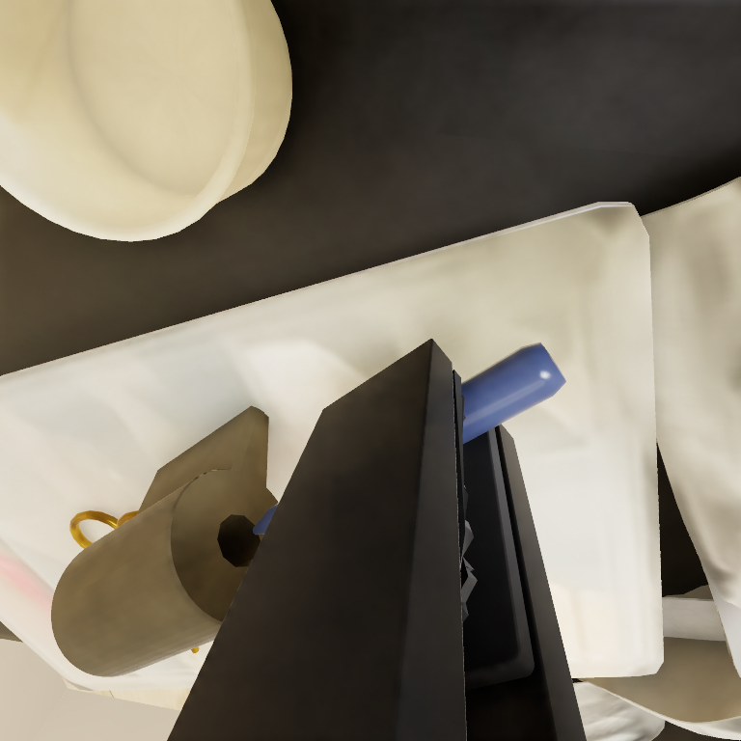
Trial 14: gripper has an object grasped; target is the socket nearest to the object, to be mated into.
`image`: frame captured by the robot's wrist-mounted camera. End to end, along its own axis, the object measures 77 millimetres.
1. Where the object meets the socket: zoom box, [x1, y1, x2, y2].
[190, 460, 310, 580]
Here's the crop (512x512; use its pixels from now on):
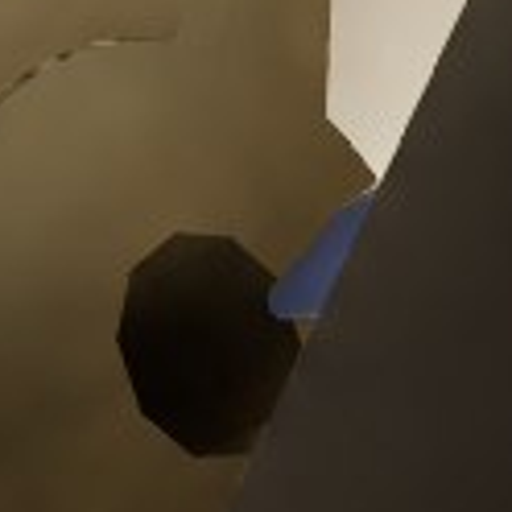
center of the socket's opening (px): (213, 341)
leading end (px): (281, 302)
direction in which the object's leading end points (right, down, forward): [-0.76, 0.52, 0.39]
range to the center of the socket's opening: 11.3 cm
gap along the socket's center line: 2.0 mm
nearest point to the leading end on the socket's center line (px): (237, 329)
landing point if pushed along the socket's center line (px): (257, 314)
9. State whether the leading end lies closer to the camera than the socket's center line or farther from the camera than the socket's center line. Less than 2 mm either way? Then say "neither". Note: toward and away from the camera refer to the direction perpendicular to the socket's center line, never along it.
farther
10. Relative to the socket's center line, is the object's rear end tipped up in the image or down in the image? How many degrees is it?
up, 2°
